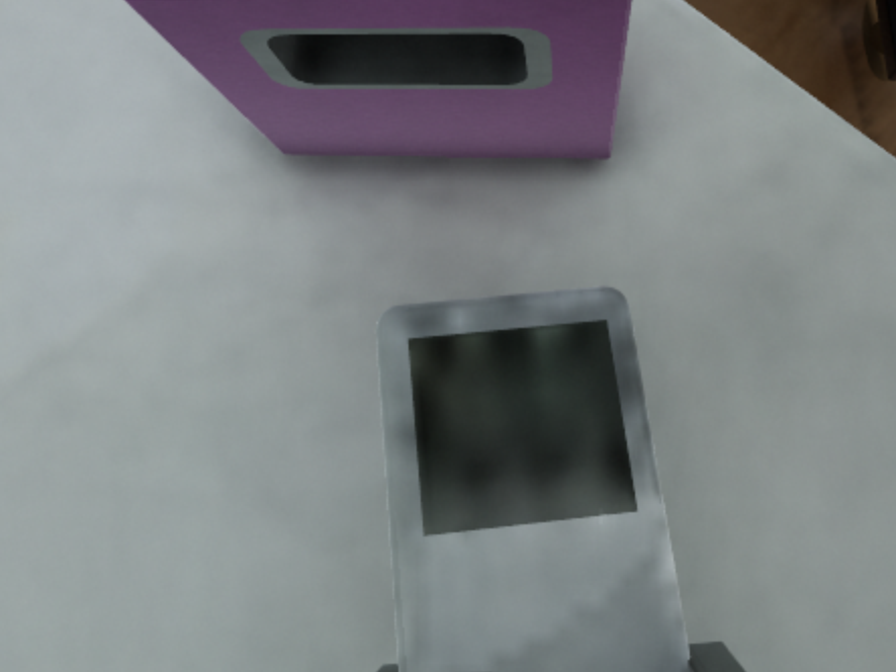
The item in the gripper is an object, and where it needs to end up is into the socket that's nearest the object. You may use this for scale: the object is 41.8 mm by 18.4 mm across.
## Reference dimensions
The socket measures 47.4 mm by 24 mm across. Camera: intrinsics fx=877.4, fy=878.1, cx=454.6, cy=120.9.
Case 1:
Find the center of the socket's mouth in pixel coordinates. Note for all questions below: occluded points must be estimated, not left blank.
[400, 61]
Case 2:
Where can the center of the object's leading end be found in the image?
[498, 301]
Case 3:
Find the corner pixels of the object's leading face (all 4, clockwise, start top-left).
[379, 303], [624, 281], [602, 299], [381, 319]
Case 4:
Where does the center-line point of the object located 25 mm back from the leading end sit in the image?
[516, 458]
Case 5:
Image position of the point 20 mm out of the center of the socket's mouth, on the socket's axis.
[392, 162]
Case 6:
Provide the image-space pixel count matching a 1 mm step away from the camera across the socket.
2.1
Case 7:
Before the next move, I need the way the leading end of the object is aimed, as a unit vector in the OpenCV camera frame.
[-0.10, -0.93, 0.36]
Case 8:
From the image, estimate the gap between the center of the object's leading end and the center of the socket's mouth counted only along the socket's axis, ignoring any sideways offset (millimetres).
44.2
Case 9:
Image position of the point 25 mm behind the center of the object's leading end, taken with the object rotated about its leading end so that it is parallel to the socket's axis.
[492, 458]
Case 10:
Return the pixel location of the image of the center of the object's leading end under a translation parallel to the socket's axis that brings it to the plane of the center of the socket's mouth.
[506, 61]
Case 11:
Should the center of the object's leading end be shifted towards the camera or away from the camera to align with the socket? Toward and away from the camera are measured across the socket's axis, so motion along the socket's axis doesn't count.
Away
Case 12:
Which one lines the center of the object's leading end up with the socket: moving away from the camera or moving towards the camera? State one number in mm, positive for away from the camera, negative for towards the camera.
2.8
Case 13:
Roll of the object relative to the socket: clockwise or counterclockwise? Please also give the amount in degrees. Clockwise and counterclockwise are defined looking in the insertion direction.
10 degrees clockwise
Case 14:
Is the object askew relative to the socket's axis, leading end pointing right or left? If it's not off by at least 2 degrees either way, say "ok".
Left
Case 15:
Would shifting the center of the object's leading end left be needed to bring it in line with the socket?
Yes
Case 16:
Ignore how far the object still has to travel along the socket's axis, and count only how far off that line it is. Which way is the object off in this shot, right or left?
It's off to the right.
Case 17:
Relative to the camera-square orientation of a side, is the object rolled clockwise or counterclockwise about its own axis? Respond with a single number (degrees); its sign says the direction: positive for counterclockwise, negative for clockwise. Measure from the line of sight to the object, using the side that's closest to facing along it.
-7
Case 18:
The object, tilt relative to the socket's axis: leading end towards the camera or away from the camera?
Away
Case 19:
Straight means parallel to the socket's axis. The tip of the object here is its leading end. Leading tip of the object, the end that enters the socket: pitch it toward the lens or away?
Toward the lens
